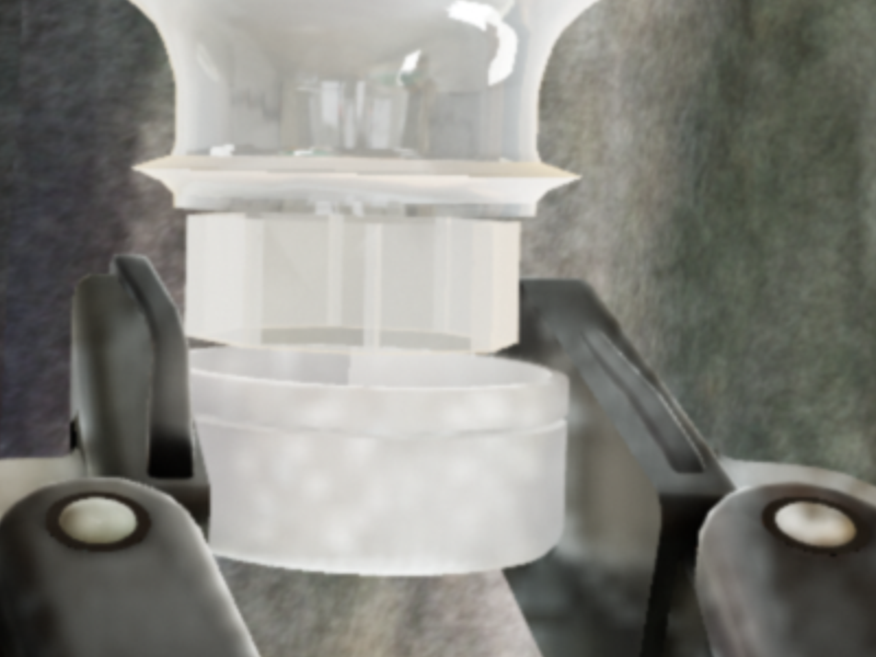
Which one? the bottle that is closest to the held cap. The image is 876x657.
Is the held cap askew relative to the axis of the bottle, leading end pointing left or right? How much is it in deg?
0°
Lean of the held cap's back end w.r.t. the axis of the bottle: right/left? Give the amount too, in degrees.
0°
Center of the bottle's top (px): (352, 339)
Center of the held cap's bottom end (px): (361, 365)
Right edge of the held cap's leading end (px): (568, 373)
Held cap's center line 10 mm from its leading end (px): (357, 507)
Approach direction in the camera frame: [0.02, -1.00, 0.02]
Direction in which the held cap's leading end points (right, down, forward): [0.03, -1.00, 0.01]
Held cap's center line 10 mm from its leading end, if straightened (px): (358, 507)
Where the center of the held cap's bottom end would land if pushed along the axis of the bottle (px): (361, 339)
